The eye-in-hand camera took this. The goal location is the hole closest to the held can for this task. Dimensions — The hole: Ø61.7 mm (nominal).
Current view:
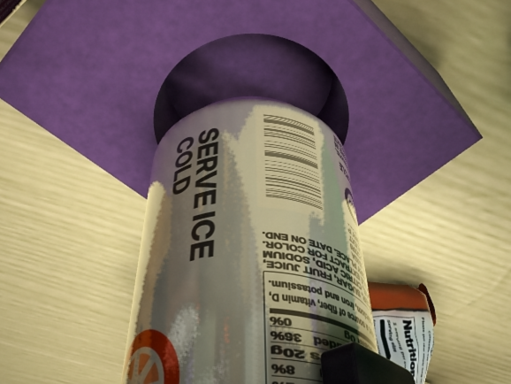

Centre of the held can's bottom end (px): [249, 151]
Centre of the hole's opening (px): [250, 126]
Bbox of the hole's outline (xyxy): [153, 33, 348, 203]
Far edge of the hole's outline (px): [253, 203]
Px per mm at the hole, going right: 3.2
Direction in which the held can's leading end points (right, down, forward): [0.02, -0.76, 0.65]
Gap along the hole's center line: 8.7 mm
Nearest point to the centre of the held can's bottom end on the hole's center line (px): [251, 141]
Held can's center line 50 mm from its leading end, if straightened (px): [253, 267]
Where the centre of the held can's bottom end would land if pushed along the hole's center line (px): [248, 136]

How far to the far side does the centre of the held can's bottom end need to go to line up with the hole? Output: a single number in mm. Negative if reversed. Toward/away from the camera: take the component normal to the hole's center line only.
-3.6

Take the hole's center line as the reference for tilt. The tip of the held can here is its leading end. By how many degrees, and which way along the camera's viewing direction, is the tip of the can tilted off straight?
14° toward the camera

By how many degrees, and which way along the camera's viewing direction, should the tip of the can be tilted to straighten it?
14° away from the camera

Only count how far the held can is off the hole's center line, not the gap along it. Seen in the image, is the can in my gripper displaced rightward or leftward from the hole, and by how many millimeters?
Leftward, 0.7 mm

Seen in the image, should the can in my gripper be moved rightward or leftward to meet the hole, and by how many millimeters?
Rightward, 0.7 mm

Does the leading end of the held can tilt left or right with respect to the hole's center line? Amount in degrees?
Right, 1°
